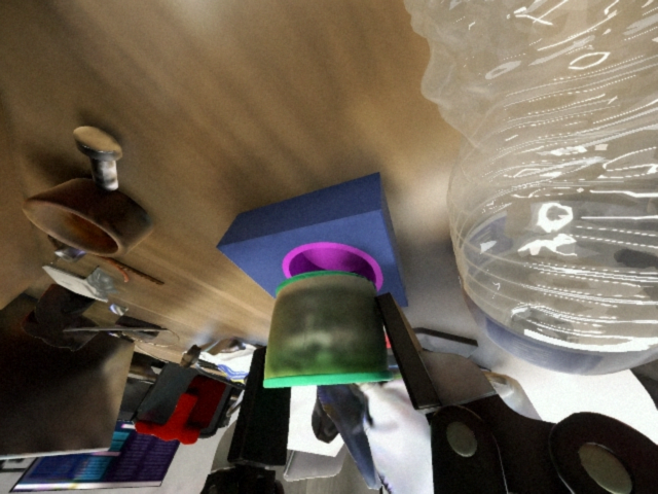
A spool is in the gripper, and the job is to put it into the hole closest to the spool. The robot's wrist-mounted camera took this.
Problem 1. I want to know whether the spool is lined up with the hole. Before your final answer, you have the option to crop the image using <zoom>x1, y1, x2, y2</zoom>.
<zoom>190, 130, 450, 390</zoom>
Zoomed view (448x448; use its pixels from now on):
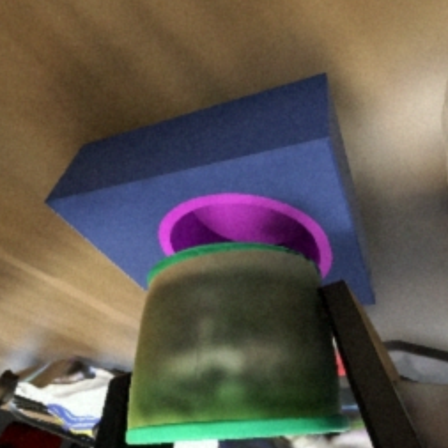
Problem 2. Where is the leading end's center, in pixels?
[235, 284]
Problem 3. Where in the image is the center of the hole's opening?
[244, 255]
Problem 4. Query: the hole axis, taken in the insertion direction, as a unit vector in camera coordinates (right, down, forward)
[0.14, -0.74, 0.66]
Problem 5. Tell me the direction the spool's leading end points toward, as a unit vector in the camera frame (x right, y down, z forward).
[-0.04, -0.81, 0.59]
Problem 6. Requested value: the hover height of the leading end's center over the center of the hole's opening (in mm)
16 mm
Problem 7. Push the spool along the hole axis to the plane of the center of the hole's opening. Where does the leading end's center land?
[243, 238]
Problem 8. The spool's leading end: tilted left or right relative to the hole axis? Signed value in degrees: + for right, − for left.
-10.5
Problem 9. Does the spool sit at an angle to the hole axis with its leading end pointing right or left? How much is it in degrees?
left, 10.5°
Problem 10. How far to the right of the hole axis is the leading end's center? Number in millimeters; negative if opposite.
-1
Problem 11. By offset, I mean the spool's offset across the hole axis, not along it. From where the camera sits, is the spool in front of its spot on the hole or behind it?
in front
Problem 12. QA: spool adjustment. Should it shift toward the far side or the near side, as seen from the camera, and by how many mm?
Far side, 9 mm
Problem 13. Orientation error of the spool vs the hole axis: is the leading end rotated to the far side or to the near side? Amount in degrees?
near side, 4.8°
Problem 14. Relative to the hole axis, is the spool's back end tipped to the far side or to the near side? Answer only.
far side
